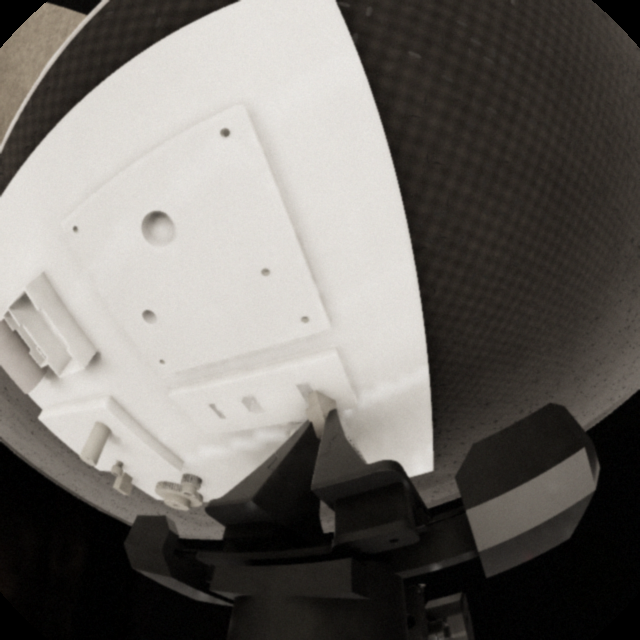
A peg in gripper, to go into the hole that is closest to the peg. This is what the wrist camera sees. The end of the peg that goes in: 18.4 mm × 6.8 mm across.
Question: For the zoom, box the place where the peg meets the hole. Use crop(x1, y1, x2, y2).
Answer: crop(270, 350, 370, 450)
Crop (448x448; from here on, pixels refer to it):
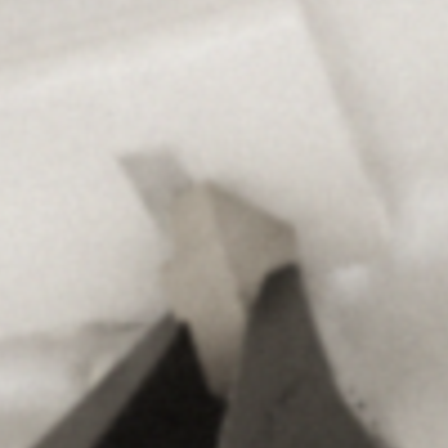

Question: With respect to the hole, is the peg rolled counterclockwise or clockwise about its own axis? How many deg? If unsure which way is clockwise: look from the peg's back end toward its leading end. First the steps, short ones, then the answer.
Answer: Across its leading end, its midline runs from [213, 225] to [253, 203]
Matched to the hole, that would run from [208, 221] to [257, 208]
So it's rolled about 22° counterclockwise
Answer: 22° counterclockwise

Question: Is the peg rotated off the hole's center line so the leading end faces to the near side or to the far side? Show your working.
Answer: If it were straight, the peg would be seen about 50° from end-on
It's seen about 58° from end-on
Its back end leans 58 - 50 = 8° to the far side, so its leading end points to the near side
Answer: Near side

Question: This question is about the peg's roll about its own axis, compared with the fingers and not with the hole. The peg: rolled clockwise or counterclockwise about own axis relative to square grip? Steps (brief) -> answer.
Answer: Across its leading end, its midline runs from [213, 225] to [253, 203]
Square in the fingers, that would run from [210, 223] to [255, 206]
So it's rolled about 12° counterclockwise
Answer: Counterclockwise

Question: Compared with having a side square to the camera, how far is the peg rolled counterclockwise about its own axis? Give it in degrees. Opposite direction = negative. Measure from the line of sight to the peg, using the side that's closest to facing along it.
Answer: 35

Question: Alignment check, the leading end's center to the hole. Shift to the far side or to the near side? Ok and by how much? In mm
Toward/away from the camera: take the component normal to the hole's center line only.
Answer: 0.9 mm to the far side

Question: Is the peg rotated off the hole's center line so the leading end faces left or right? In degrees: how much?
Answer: 5° left

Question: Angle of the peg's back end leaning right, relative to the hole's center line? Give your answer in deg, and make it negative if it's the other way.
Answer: 5

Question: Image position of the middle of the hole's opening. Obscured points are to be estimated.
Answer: [169, 197]

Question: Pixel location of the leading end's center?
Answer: [233, 214]

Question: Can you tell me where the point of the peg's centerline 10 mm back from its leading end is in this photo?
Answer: [243, 280]

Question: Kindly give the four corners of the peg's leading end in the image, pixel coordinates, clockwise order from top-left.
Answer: [167, 201], [207, 178], [295, 227], [256, 248]

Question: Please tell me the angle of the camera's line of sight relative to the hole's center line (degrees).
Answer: 50

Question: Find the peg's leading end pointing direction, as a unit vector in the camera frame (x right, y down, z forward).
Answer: [-0.13, -0.66, 0.74]

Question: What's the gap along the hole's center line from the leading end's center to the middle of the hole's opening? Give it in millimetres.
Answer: 4.1 mm

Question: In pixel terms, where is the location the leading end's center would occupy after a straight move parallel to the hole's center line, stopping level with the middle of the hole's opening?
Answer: [231, 191]

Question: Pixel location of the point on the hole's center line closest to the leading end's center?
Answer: [169, 221]

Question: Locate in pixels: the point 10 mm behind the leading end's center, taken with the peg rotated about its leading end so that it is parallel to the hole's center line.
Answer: [236, 275]
